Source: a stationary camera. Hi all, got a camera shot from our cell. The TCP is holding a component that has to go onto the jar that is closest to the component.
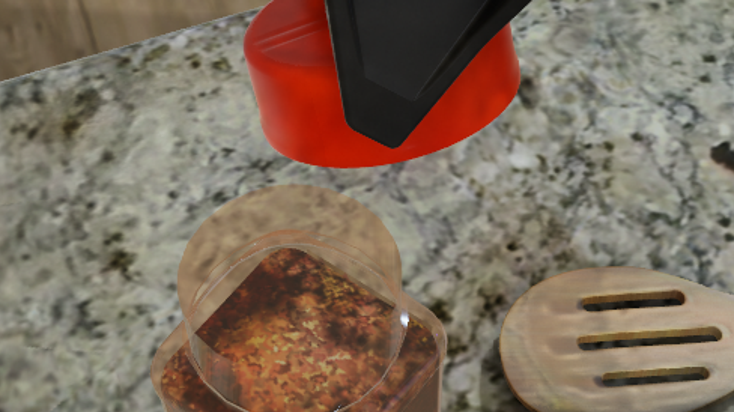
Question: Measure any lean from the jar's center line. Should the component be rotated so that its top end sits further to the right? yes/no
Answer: yes
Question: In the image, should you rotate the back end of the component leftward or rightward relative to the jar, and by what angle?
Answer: Rightward, 9.2°
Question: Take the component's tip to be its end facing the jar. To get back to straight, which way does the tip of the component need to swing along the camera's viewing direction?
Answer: Away from the camera
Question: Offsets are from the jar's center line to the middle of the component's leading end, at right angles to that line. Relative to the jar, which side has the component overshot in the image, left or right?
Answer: Right
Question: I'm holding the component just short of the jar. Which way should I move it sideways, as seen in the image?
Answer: Left.
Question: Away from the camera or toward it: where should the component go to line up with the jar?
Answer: Toward it
